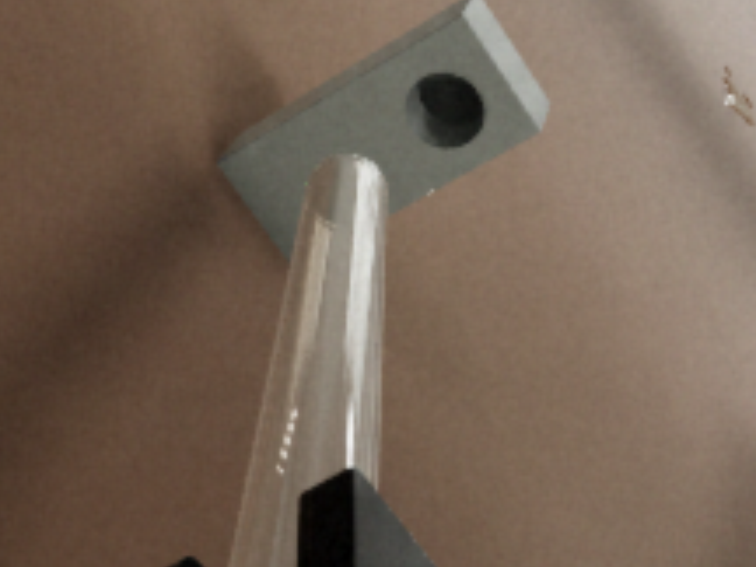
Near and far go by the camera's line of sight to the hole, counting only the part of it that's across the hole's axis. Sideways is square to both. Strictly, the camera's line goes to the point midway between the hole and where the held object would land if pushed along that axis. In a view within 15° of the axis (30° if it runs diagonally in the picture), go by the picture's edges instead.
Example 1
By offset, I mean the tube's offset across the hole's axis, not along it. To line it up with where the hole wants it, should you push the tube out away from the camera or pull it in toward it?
Pull in
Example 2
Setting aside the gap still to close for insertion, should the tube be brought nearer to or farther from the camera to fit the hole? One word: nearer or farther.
nearer
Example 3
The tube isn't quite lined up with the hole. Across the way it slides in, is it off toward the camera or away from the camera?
away
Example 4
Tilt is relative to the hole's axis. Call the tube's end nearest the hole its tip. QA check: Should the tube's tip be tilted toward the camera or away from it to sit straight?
The tip should be tilted 10° toward the camera.
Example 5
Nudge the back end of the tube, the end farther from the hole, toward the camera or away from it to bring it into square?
Away from it
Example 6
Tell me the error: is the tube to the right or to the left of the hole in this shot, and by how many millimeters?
To the left, 10.8 millimeters
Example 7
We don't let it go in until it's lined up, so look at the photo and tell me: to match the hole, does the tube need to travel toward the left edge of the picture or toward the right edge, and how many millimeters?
Toward the right edge, 10.8 mm
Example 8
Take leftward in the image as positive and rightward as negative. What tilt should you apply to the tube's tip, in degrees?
-8°
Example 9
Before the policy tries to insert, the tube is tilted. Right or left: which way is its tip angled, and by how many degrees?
Left, 8 degrees
